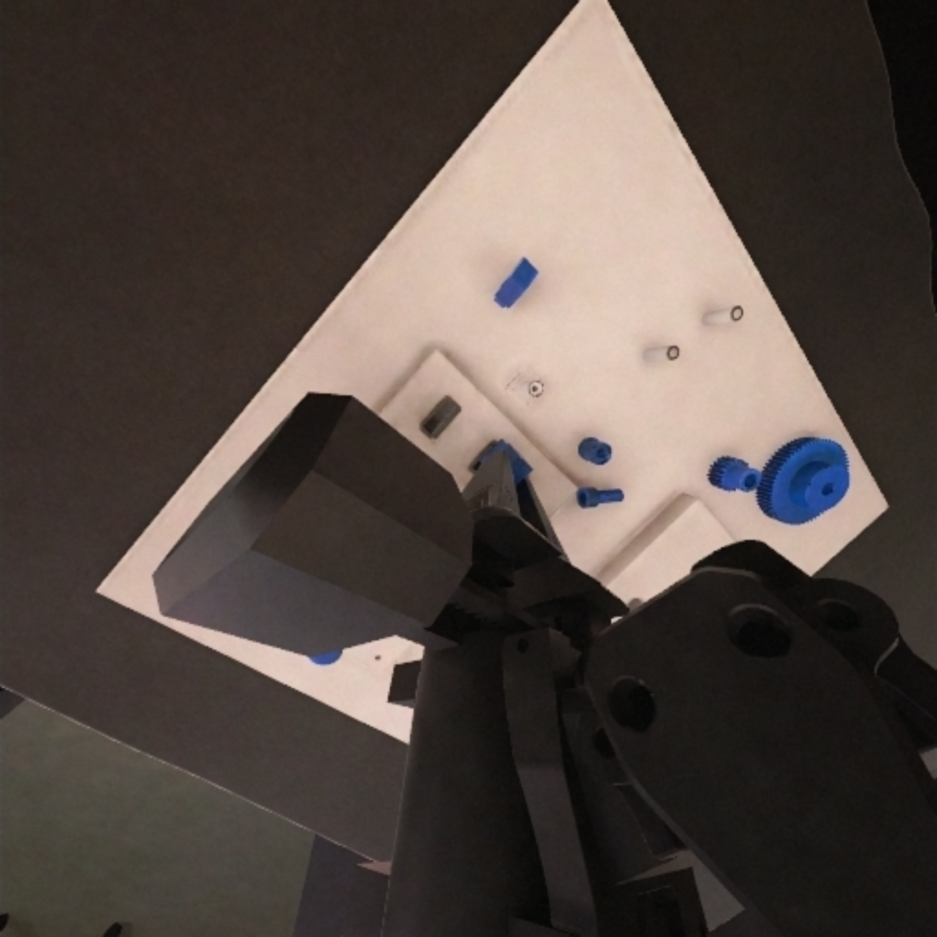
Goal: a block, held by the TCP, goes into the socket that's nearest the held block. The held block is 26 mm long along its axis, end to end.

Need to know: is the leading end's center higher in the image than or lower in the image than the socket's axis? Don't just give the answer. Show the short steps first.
Leading end at (495, 453), socket at (488, 461)
Gap along the axis ≈ 2.3 mm
Pushed straight in, it lands at (494, 452)
Its miss has a component of 8.5 px toward the top of the picture
Scale that way ≈ 1.71 px/mm
Offset = 8.5 / 1.71 = 5.0 mm
Final answer: higher
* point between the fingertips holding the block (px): (503, 462)
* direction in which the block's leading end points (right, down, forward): [-0.23, -0.49, 0.84]
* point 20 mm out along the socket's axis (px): (497, 471)
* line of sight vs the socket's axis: 19 degrees
